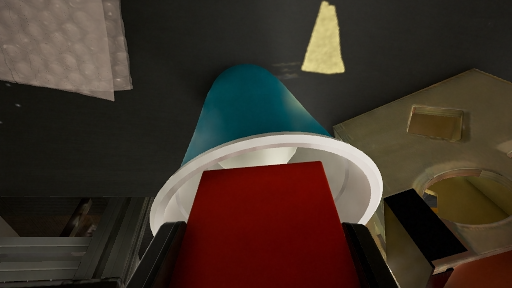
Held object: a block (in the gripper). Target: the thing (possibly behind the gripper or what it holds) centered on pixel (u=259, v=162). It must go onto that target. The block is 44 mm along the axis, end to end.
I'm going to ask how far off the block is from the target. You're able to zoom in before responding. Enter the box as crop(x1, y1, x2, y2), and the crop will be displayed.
crop(150, 18, 420, 288)
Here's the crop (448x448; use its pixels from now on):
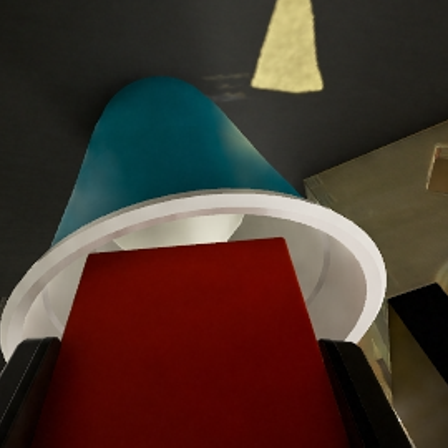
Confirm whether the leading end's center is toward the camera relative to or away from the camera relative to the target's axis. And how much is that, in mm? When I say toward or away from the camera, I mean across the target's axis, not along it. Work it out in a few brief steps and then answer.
Leading end at x=194, y=304, target at x=181, y=239
Gap along the axis ≈ 36.7 mm
Pushed straight on, it lands at x=175, y=213
Its miss has a component of 26.4 px toward the camera
Scale that way ≈ 2.11 px/mm
Offset = 26.4 / 2.11 = 12.5 mm
So: Toward, 12.5 mm
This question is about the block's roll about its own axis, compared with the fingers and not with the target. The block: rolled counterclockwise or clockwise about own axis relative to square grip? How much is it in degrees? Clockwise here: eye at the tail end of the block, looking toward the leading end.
Counterclockwise, 6°
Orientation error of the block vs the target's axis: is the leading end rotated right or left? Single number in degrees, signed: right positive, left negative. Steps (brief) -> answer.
Leading end at x=194, y=304
30 mm back along its center line: x=195, y=435
If it were straight, that would be at x=220, y=435
The difference has a component of 24.3 px left
At about 5.23 px/mm, that's 24.3 / 5.23 = 4.6 mm
Its tail end leans asin(4.6 / 30) = 9° that way, so its leading end points right
So: 9
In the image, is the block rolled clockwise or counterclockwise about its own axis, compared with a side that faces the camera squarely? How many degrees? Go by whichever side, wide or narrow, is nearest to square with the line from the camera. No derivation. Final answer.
Counterclockwise, 6°
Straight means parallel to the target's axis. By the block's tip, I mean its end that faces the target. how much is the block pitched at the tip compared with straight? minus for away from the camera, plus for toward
-3°
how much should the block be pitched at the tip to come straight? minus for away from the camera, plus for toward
+3°
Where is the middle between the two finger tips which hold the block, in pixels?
x=186, y=371
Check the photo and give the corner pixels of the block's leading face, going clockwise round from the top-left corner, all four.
x=87, y=251, x=284, y=234, x=278, y=346, x=130, y=354
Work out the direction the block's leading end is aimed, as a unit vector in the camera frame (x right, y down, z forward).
[0.03, -0.62, 0.79]
